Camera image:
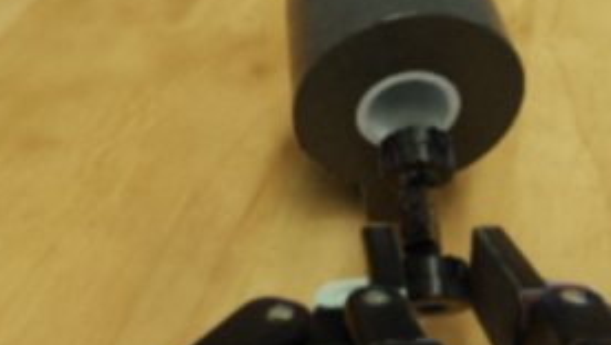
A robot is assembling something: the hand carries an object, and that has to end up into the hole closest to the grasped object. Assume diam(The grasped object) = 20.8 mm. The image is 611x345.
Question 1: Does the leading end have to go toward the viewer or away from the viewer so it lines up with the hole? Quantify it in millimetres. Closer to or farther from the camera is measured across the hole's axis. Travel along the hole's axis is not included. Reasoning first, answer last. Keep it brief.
Leading end at (414, 143), hole at (407, 112)
Gap along the axis ≈ 6.0 mm
Pushed straight in, it lands at (411, 128)
Its miss has a component of 16.4 px away from the viewer
Scale that way ≈ 2.5 px/mm
Offset = 16.4 / 2.5 = 6.6 mm
So: Toward, 6.6 mm
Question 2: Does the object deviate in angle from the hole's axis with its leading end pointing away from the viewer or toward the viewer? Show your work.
If it were straight, the object would be seen about 46° from end-on
It's seen about 60° from end-on
Its rear end leans 60 - 46 = 14° away from the viewer, so its leading end points toward the viewer
So: Toward
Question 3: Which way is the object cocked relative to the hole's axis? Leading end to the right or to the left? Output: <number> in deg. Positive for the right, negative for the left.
7
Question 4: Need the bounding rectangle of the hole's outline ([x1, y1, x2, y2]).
[366, 79, 450, 143]
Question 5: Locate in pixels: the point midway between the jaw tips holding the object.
(428, 261)
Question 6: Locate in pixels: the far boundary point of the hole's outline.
(414, 141)
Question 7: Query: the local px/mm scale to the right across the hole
3.6
